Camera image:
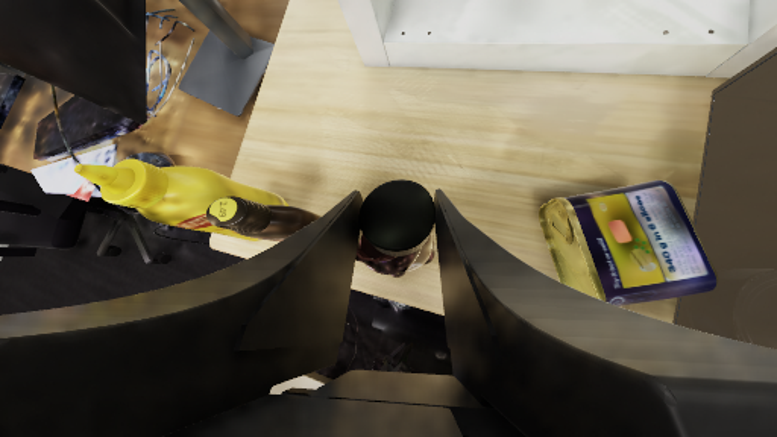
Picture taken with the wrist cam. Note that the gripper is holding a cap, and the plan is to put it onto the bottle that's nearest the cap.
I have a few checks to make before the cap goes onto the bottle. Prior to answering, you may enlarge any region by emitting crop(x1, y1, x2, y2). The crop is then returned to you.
crop(330, 80, 520, 270)
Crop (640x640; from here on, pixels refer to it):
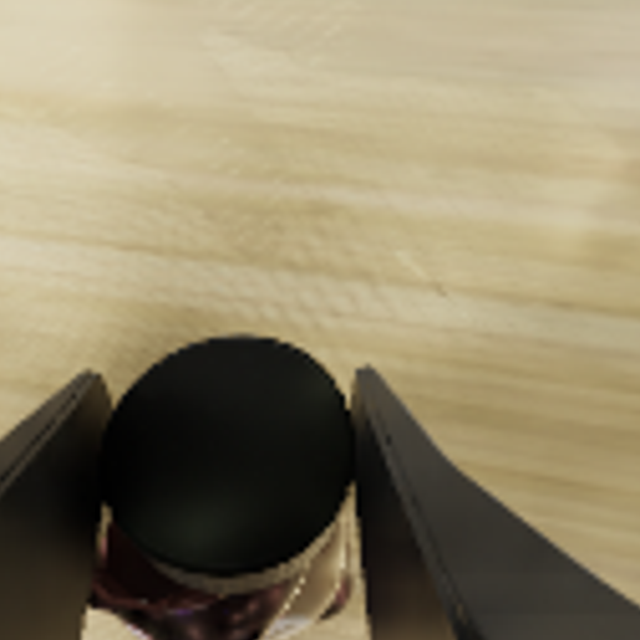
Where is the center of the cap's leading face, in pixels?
(231, 476)
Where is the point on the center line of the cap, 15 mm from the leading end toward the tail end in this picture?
(224, 453)
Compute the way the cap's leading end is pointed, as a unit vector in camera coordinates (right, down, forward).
[0.10, 0.24, 0.97]
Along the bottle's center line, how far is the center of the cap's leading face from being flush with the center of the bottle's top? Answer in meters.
Can't tell exactly from this far: probably 0.0000 to 0.0140 m. A closer look would settle it.
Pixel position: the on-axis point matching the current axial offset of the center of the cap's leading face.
(127, 507)
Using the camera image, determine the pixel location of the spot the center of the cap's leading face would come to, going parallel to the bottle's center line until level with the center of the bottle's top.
(243, 488)
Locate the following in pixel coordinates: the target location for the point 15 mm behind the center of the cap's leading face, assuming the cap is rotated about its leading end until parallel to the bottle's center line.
(211, 458)
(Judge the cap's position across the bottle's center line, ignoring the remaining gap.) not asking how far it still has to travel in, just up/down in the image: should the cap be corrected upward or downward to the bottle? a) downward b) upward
a
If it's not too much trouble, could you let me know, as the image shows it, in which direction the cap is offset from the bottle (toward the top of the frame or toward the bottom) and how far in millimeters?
Toward the top of the frame, 4.5 mm
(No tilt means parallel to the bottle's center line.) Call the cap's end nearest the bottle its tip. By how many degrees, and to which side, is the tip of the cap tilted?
7° to the left
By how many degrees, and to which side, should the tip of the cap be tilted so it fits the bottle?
7° to the right
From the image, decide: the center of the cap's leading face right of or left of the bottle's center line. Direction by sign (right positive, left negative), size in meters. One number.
0.0179
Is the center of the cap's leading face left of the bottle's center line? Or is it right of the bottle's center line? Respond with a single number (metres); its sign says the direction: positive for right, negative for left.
0.0179
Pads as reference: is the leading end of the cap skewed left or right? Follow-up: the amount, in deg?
0°
